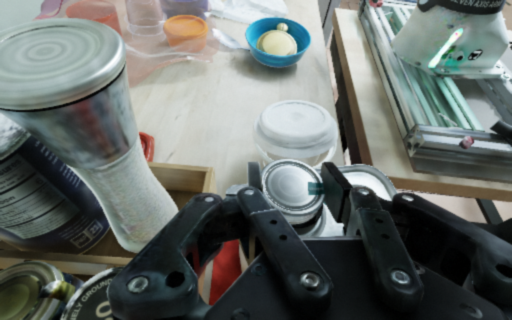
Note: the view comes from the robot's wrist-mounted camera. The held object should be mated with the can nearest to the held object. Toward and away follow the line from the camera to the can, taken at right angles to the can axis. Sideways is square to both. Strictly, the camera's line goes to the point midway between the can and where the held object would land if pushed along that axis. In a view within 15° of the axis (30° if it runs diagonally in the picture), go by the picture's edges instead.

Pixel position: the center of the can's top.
x=294, y=201

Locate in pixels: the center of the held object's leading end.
x=287, y=195

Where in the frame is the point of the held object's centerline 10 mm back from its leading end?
x=291, y=187

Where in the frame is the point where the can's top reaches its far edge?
x=303, y=179

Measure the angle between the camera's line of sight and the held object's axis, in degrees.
34

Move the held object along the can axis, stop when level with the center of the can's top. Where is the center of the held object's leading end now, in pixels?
x=287, y=197

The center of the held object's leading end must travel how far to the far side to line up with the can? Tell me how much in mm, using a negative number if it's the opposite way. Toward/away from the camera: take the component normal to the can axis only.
-0.2
